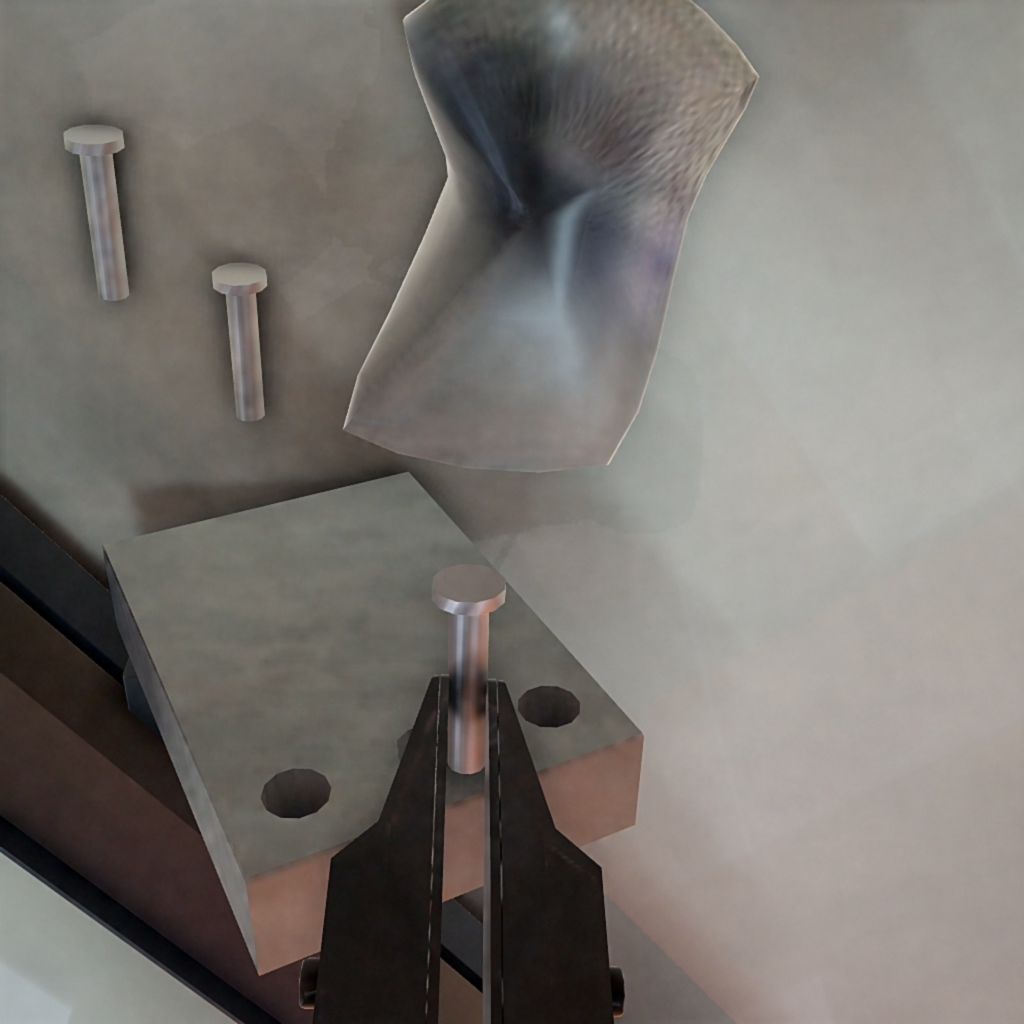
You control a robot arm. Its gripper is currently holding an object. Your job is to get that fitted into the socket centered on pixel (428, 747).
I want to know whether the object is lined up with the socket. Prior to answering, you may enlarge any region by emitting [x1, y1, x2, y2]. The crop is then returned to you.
[330, 540, 680, 890]
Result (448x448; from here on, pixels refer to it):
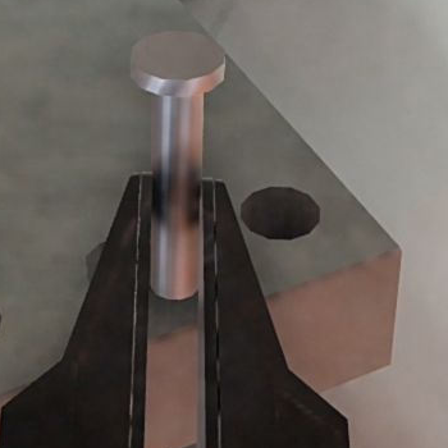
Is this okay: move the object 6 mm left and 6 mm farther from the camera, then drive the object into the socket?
No. Tilt the object's rear end 4 degrees closer to the camera, pivoting on its leading end. Then make that move, and slide it straight in.
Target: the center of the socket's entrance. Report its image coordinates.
[126, 265]
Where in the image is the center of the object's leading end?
[175, 283]
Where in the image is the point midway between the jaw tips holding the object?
[176, 174]
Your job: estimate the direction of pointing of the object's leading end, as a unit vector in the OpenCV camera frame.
[-0.03, 0.88, 0.47]
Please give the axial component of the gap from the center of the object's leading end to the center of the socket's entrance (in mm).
2
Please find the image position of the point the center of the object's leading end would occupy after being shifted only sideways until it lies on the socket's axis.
[125, 249]
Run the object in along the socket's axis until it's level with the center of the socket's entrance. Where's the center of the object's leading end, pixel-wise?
[175, 299]
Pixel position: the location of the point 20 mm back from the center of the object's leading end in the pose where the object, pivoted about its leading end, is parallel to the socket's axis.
[174, 143]
